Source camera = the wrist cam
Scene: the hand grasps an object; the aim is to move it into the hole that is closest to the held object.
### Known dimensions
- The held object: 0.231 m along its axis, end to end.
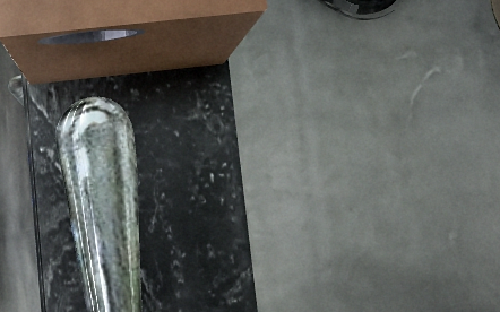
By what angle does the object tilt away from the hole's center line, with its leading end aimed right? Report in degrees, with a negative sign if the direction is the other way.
1

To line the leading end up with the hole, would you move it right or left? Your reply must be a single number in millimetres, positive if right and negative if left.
2.0

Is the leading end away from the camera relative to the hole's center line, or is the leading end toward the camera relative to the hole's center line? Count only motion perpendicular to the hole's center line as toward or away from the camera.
toward

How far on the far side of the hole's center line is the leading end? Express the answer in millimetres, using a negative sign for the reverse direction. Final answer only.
-7.7

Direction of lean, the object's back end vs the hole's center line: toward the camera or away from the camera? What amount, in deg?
toward, 15 deg

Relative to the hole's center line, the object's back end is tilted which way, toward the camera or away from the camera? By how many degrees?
toward, 15 deg
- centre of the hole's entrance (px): (91, 36)
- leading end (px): (92, 98)
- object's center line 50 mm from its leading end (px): (109, 269)
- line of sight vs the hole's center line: 75 deg
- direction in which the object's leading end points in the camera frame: [-0.12, -0.94, 0.33]
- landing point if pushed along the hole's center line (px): (84, 30)
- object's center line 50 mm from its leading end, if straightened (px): (111, 270)
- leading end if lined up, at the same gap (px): (99, 101)
